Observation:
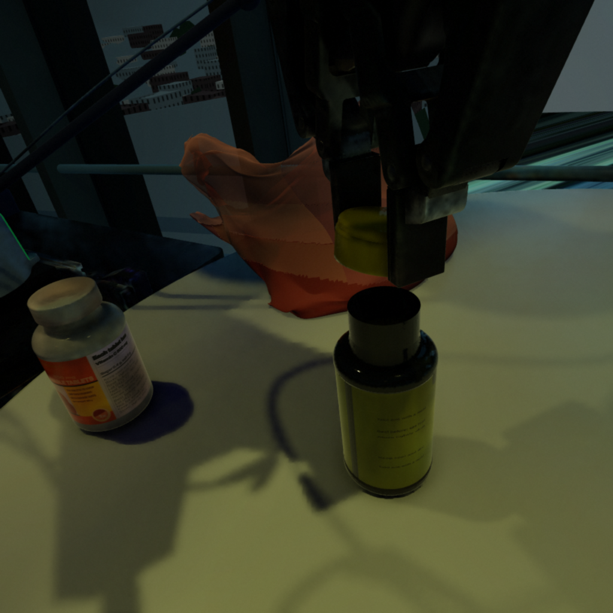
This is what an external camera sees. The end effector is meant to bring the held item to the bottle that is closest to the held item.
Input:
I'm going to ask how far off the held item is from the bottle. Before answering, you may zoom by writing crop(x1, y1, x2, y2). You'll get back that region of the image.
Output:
crop(260, 130, 450, 320)
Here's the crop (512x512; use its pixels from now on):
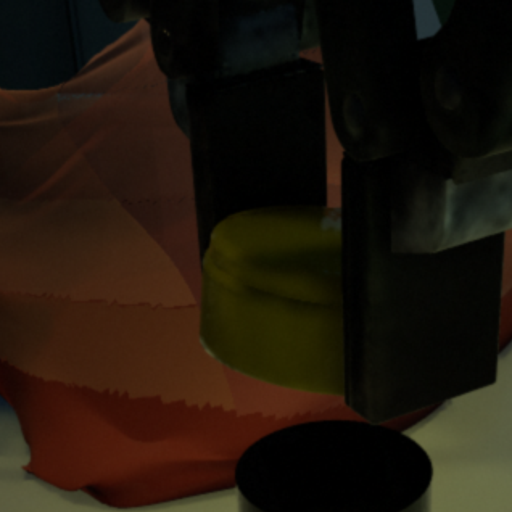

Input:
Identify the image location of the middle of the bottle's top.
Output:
[332, 469]

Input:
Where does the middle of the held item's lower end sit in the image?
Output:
[325, 344]

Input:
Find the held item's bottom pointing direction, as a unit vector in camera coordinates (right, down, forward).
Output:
[-0.06, 0.88, 0.46]

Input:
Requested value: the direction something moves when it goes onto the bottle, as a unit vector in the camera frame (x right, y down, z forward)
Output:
[0.11, 0.84, 0.53]

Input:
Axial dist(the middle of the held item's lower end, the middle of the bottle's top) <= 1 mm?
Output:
no

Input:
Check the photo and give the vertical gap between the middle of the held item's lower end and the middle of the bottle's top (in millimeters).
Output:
23

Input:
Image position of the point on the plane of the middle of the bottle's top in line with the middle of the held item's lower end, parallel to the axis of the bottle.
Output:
[328, 469]

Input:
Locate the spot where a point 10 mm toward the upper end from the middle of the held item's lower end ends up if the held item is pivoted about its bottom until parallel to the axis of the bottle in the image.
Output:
[323, 286]

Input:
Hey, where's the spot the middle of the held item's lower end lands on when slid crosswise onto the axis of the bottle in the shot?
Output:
[328, 345]

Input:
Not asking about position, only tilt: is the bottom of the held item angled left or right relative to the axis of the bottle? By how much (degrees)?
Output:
9° left

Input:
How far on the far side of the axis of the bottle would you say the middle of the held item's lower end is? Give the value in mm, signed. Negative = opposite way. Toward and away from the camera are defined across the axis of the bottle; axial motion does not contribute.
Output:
0

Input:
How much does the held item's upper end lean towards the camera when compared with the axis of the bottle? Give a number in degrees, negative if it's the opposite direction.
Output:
-6
